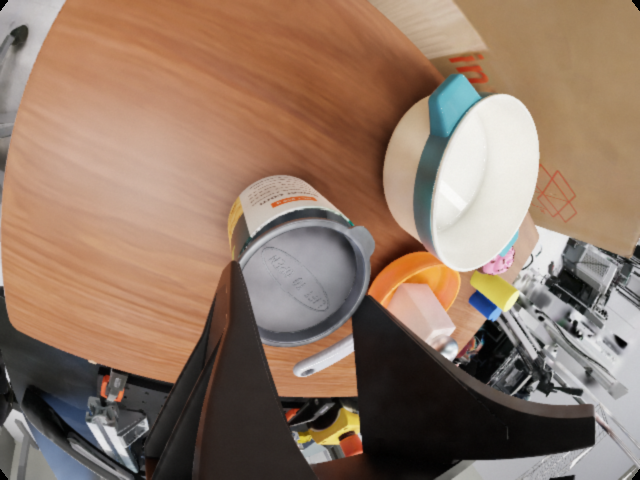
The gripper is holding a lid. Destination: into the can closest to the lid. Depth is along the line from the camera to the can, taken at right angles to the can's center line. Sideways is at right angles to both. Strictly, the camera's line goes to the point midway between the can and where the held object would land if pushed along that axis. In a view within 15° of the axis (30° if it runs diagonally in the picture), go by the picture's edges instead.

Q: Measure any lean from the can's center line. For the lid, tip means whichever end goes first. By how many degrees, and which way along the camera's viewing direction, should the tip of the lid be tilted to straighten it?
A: 3° toward the camera
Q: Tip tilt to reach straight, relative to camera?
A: 3° toward the camera.
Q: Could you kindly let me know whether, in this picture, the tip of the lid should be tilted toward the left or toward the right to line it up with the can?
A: The tip should be tilted toward the right.
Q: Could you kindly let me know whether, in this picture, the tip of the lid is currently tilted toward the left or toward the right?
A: The tip is tilted toward the left.
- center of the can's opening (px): (303, 271)
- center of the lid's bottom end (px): (298, 282)
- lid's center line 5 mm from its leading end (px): (302, 288)
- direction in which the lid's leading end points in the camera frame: [-0.38, -0.39, 0.84]
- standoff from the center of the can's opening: 5.5 mm
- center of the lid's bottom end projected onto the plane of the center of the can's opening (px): (295, 275)
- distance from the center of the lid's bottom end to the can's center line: 4.2 mm
